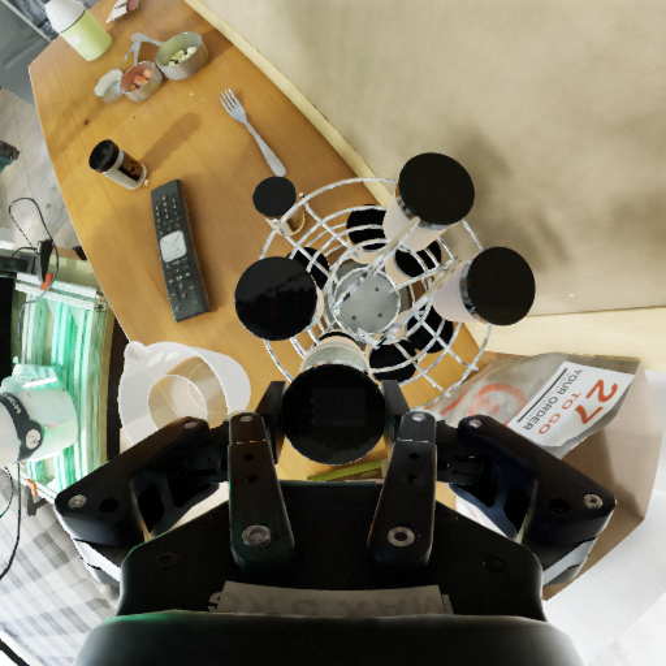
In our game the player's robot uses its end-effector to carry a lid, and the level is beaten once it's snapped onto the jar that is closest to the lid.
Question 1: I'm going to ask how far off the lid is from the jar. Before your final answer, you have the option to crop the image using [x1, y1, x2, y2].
[280, 300, 450, 470]
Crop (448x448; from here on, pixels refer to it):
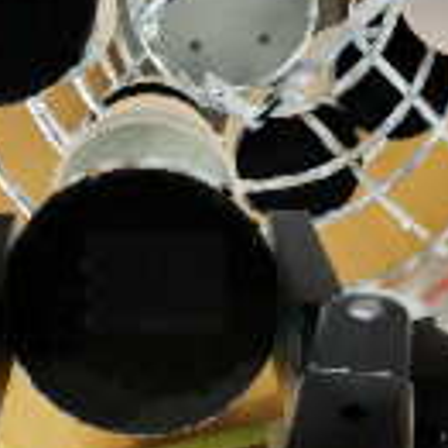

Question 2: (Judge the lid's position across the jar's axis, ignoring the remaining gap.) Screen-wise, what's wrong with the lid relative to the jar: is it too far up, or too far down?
It's too far down on the screen.
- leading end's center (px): [143, 288]
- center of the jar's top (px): [145, 208]
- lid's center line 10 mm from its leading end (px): [141, 304]
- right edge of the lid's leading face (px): [274, 287]
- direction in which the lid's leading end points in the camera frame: [0.04, -0.04, 1.00]
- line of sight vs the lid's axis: 16°

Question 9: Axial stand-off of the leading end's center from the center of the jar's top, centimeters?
Unclear from nearly end-on: probably 2.40 to 4.40 cm. A look from the side would settle it.
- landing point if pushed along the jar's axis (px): [148, 237]
